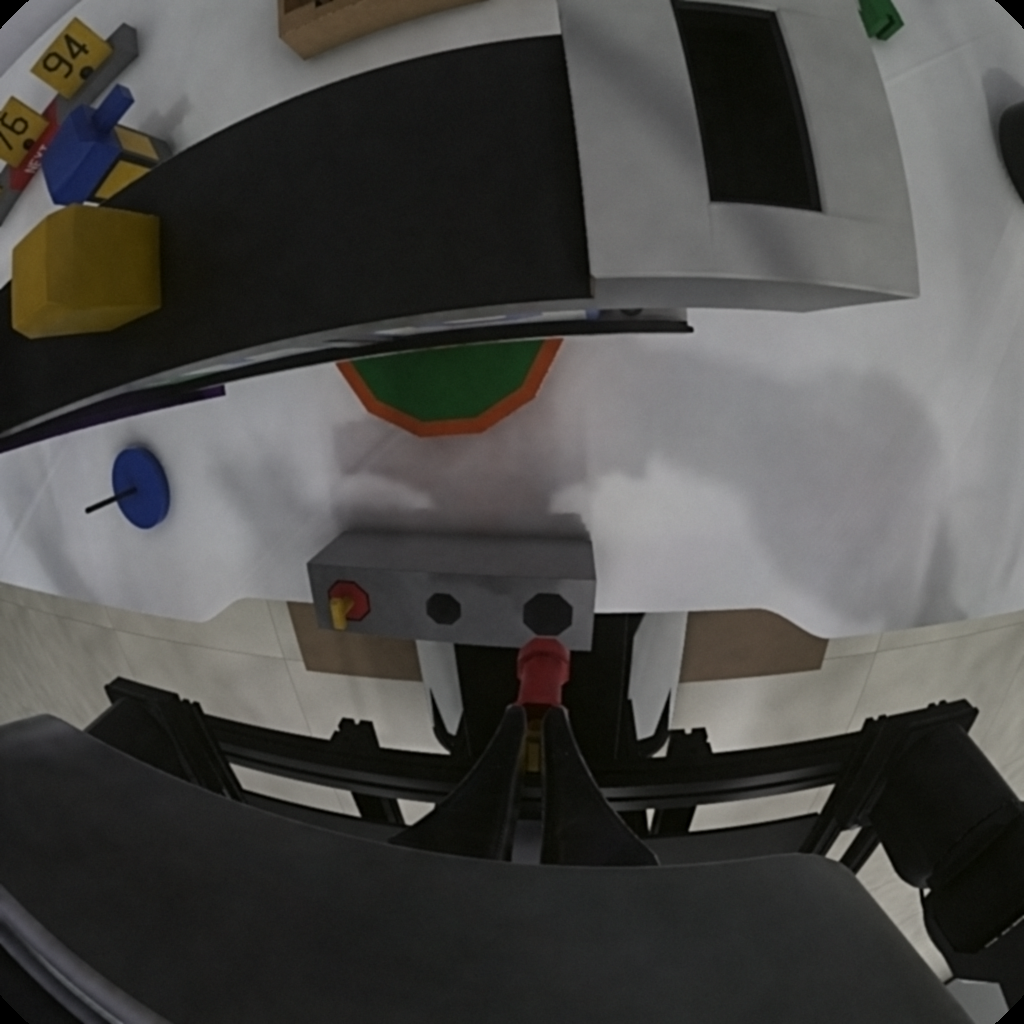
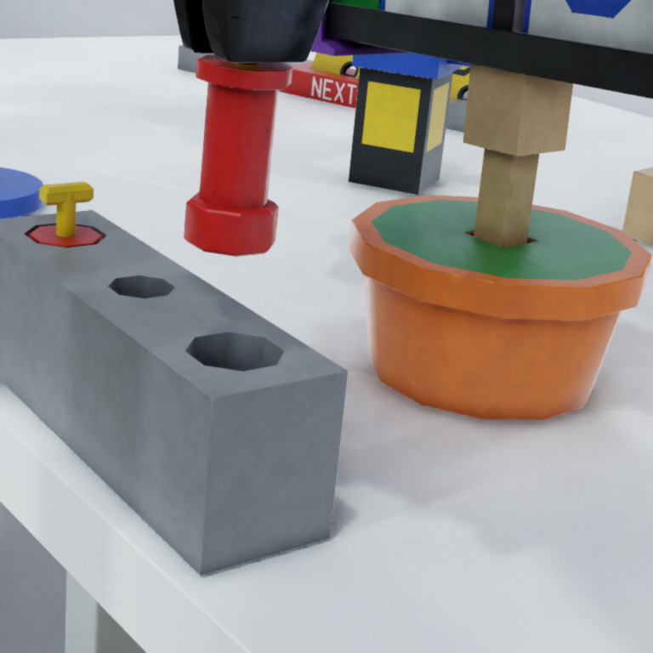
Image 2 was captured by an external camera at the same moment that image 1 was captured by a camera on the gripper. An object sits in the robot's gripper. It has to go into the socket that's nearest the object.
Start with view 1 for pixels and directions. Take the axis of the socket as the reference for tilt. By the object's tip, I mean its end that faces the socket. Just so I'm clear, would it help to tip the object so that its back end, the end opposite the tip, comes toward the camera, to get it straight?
No
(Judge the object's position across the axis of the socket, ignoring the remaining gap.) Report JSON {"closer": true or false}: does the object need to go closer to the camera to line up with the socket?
{"closer": true}
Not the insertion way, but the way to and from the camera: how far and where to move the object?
4 mm closer to the camera
